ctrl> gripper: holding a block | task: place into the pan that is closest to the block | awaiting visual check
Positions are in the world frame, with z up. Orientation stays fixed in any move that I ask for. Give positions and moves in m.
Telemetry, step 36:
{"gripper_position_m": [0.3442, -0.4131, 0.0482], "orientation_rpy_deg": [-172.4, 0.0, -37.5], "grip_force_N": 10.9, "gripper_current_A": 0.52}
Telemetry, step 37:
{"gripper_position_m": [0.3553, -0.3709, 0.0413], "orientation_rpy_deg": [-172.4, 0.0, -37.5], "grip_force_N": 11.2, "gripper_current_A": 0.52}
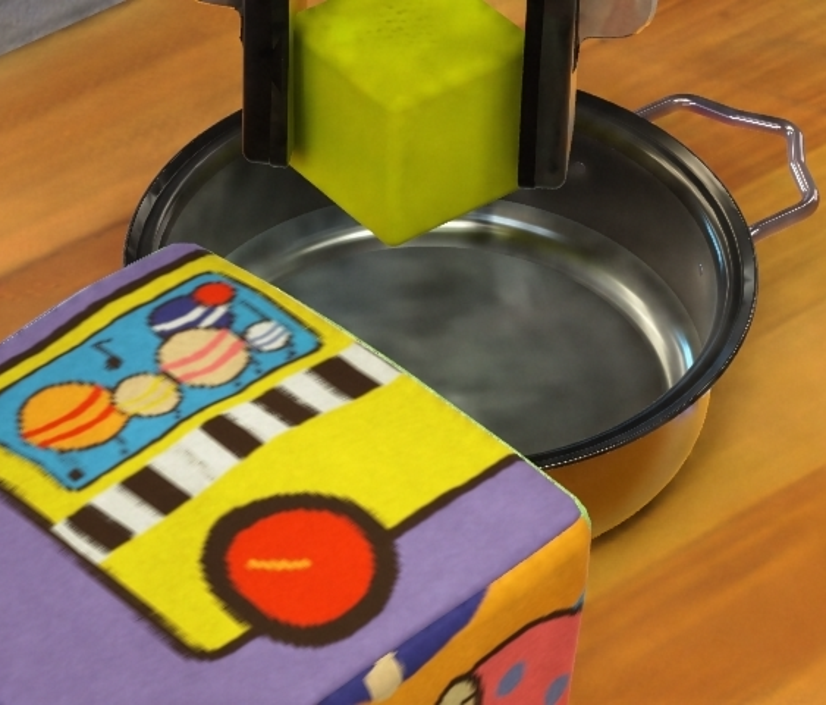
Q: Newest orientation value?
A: [-172.4, 0.0, -37.5]
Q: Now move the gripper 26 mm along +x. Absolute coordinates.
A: [0.3813, -0.3709, 0.0413]
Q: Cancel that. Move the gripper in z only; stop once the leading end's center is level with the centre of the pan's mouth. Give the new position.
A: [0.3553, -0.3709, 0.0349]
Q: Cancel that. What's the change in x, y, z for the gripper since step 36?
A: [0.0111, 0.0422, -0.0069]
